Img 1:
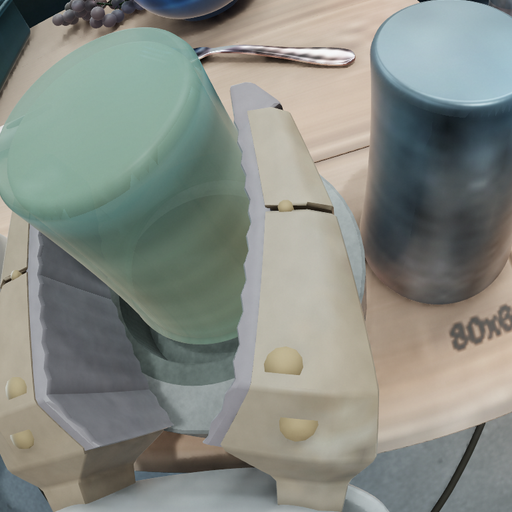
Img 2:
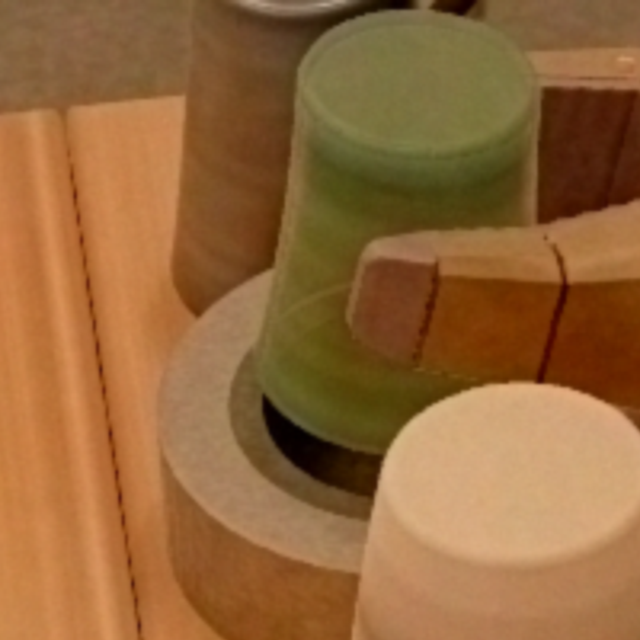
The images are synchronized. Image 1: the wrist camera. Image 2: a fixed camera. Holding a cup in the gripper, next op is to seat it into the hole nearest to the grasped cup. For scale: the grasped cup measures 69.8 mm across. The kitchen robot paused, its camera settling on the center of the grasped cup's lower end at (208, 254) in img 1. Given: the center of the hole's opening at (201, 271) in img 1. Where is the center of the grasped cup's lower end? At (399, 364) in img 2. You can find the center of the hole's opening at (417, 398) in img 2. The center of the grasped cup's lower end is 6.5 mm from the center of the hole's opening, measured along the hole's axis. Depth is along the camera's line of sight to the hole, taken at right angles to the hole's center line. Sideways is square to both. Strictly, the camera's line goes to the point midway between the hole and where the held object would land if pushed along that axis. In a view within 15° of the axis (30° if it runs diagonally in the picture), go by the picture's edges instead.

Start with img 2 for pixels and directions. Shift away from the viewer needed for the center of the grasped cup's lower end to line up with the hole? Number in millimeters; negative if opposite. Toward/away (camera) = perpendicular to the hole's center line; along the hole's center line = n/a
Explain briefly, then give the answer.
Img 2: lower end at (399, 364), hole at (417, 398)
Img 1: lower end at (208, 254), hole at (201, 271)
Let g be the gap along the axis, d the offset away from img 2's camera, and s the offset to the right in img 2
s ≈ -3.9 mm
In img 2 it looks 8.2 mm out along the axis: 0.76 g + 0.65 d = 8.2
In img 1 it looks 3.4 mm out along the axis: 0.56 g - 0.53 d - 0.64 s = 3.4
Solving: g = 6.4 mm, d = 5.1 mm
=> -5.1
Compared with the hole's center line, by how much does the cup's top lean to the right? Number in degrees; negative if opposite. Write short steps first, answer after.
Lower end at (399, 364)
50 mm back along its center line: (411, 197)
If it were straight, that would be at (392, 200)
The difference has a component of 18.7 px to the right
At about 4.3 px/mm, that's 18.7 / 4.3 = 4.3 mm
Its top leans asin(4.3 / 50) = 5° that way, so its lower end points to the left
=> 5
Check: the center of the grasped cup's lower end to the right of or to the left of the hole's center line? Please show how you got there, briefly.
Lower end at (399, 364), hole at (417, 398)
Gap along the axis ≈ 6.5 mm
Pushed straight in, it lands at (400, 385)
Its miss has a component of 16.3 px to the left
Scale that way ≈ 4.19 px/mm
Offset = 16.3 / 4.19 = 3.9 mm
=> Left
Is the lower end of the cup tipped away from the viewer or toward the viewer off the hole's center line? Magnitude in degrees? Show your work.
If it were straight, the cup would be seen about 50° from end-on
It's seen about 51° from end-on
Its top leans 51 - 50 = 1° away from the viewer, so its lower end points toward the viewer
=> Toward, 1°
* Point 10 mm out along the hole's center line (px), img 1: (191, 260)
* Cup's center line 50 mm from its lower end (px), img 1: (149, 185)
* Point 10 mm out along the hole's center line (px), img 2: (415, 366)
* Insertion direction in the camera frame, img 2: [0.01, 0.73, 0.68]
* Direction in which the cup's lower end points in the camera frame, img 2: [-0.07, 0.75, 0.66]
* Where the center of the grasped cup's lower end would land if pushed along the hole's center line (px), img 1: (214, 261)
